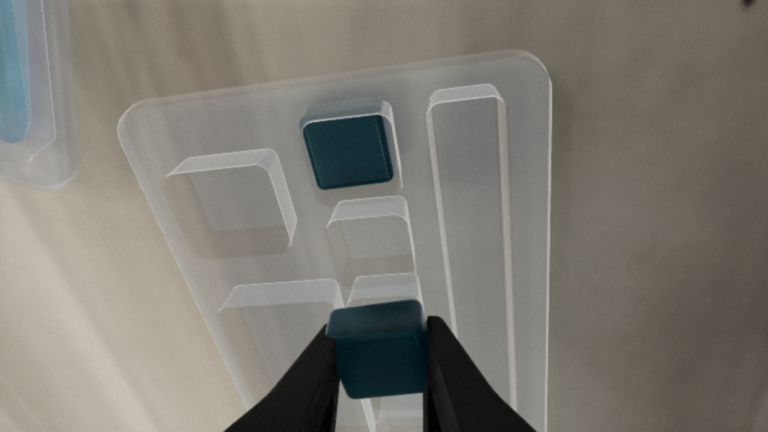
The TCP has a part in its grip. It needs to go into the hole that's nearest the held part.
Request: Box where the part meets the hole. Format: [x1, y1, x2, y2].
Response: [290, 180, 520, 410]
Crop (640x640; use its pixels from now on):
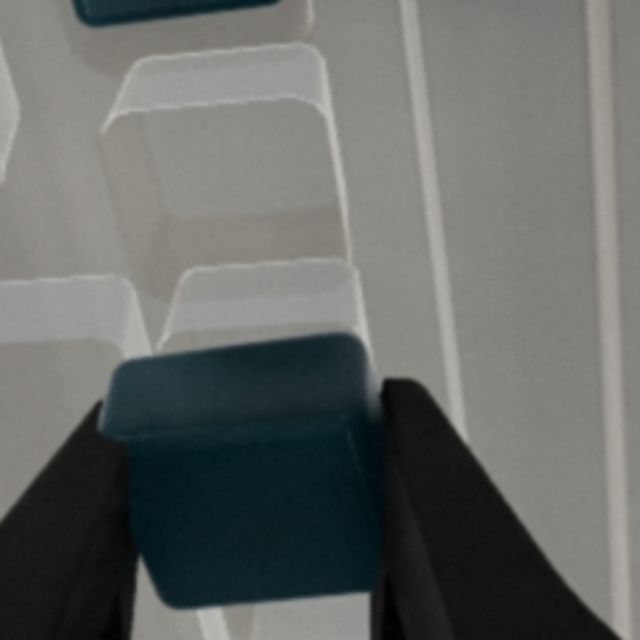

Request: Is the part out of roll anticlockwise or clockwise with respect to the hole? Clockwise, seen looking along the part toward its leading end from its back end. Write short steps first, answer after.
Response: Across its leading end, its midline runs from (142, 441) to (386, 411)
Matched to the hole, that would run from (140, 434) to (388, 418)
So it's rolled about 4° anticlockwise
Final answer: Anticlockwise

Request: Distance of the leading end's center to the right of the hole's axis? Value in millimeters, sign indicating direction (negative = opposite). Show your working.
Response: Leading end at (262, 426), hole at (227, 205)
Gap along the axis ≈ 28.5 mm
Pushed straight in, it lands at (285, 211)
Its miss has a component of 58.2 px to the right
Scale that way ≈ 10.27 px/mm
Offset = 58.2 / 10.27 = 5.7 mm
Final answer: 5.7

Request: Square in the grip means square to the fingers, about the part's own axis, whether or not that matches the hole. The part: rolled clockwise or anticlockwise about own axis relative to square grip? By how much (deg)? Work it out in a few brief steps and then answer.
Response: Across its leading end, its midline runs from (142, 441) to (386, 411)
Square in the fingers, that would run from (138, 417) to (388, 435)
So it's rolled about 15° anticlockwise
Final answer: Anticlockwise, 15°

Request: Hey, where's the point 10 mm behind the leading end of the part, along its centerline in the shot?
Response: (254, 525)

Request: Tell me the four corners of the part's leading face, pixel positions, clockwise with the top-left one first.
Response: (107, 350), (362, 316), (408, 499), (174, 524)

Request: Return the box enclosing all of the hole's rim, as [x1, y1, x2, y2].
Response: [91, 96, 355, 303]

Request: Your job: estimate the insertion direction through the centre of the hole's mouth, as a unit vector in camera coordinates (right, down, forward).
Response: [0.08, -0.54, 0.84]

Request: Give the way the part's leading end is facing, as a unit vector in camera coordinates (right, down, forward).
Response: [0.06, -0.54, 0.84]
